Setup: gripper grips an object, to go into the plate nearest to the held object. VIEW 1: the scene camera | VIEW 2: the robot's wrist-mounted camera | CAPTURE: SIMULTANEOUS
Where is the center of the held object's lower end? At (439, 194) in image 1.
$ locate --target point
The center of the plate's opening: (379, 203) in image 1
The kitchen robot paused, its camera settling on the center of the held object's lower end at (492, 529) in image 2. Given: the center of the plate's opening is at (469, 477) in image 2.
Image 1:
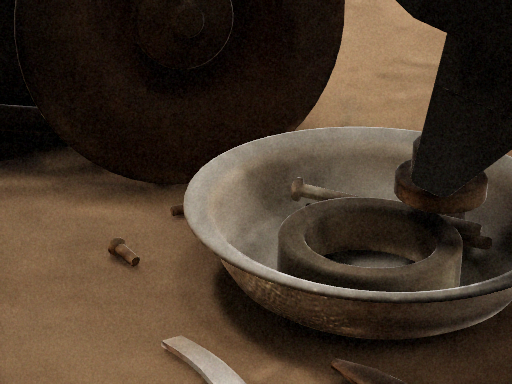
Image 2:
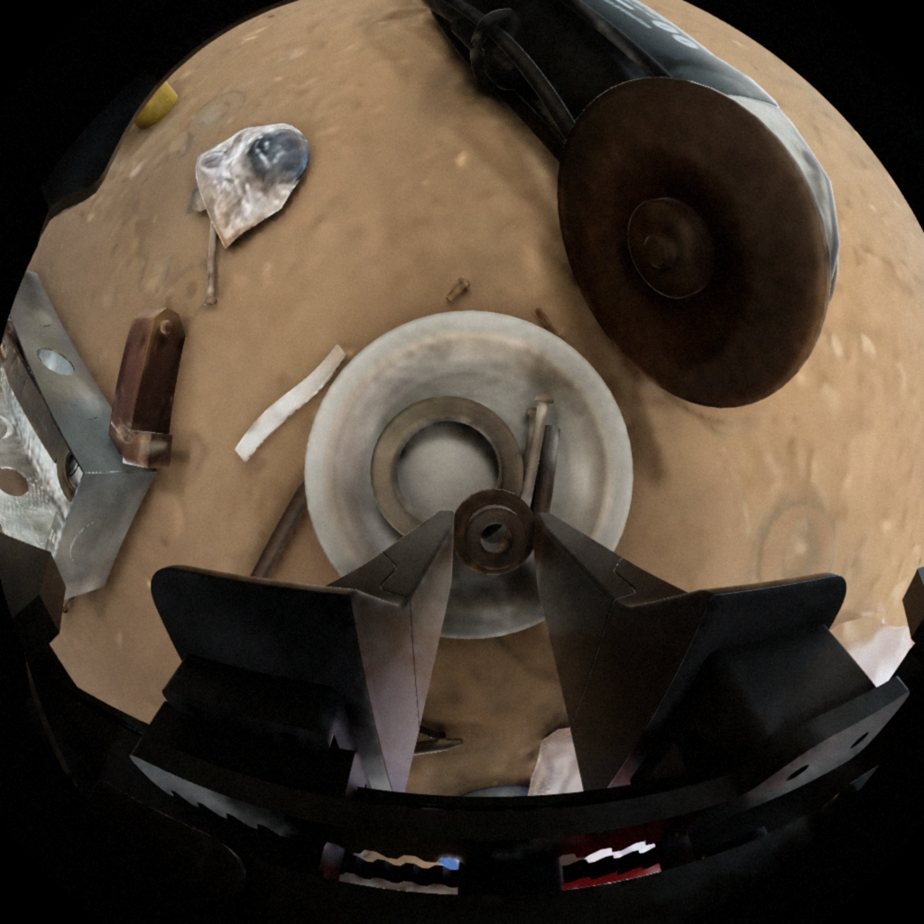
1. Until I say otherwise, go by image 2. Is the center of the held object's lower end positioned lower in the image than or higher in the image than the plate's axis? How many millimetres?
15.7 mm lower
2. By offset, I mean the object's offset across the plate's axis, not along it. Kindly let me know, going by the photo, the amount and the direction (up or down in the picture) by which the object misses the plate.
Down, 15.7 mm
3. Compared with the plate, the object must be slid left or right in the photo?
Left
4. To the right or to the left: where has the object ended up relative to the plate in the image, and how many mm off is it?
To the right, 7.1 mm
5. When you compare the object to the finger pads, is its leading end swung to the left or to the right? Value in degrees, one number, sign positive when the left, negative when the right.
0
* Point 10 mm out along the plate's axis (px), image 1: (381, 169)
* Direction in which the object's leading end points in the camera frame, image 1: [-0.04, 0.90, 0.43]
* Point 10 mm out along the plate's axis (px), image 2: (469, 478)
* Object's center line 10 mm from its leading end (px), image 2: (495, 536)
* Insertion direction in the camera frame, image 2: [0.01, 0.00, 1.00]
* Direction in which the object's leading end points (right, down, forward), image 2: [0.01, -0.01, 1.00]
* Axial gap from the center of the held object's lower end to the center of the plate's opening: 1.2 mm
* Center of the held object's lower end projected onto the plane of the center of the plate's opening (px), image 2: (492, 529)
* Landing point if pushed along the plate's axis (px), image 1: (439, 198)
